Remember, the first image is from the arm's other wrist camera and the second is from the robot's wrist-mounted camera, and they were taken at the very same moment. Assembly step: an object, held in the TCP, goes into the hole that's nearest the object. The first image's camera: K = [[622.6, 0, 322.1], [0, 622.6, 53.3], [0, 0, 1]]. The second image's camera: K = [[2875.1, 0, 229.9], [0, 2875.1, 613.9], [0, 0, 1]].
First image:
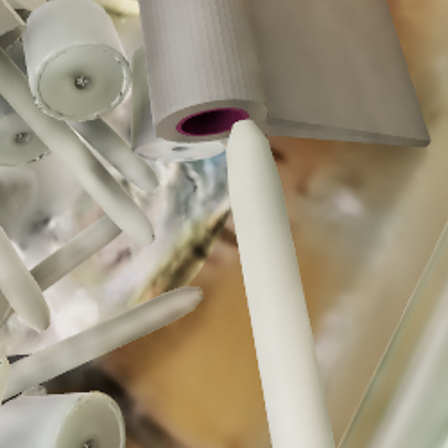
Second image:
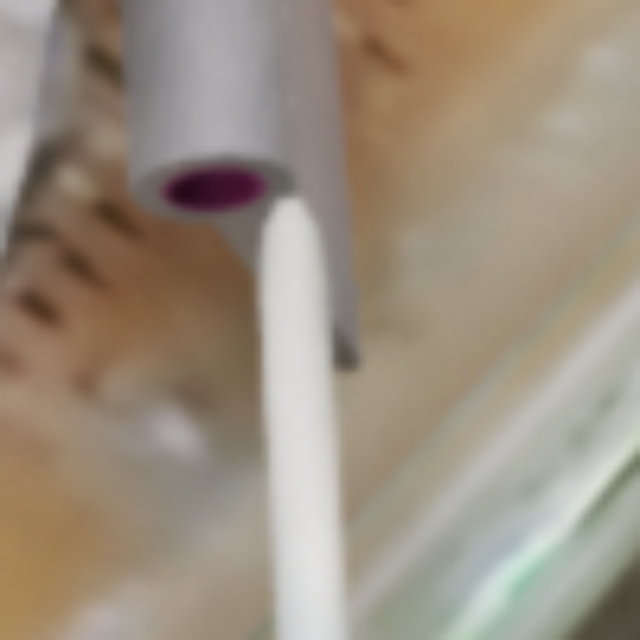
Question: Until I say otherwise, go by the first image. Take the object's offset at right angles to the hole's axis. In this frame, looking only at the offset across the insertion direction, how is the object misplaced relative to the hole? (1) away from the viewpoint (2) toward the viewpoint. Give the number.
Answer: 2
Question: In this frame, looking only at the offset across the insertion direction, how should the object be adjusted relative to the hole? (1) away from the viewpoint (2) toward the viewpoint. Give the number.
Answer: 1
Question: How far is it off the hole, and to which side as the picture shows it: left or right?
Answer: 3.6 mm to the right
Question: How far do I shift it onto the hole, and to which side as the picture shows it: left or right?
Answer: 3.6 mm to the left
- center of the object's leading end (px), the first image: [242, 120]
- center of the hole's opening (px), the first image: [212, 122]
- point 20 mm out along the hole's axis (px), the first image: [240, 285]
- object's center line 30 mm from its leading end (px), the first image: [295, 403]
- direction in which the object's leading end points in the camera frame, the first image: [-0.23, -0.89, 0.39]
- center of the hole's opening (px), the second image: [214, 190]
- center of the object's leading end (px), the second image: [288, 199]
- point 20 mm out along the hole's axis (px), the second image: [228, 406]
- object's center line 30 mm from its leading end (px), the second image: [307, 536]
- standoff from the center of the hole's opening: 2.7 mm
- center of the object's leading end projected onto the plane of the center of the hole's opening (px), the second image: [286, 170]
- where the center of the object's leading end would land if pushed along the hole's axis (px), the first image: [238, 99]
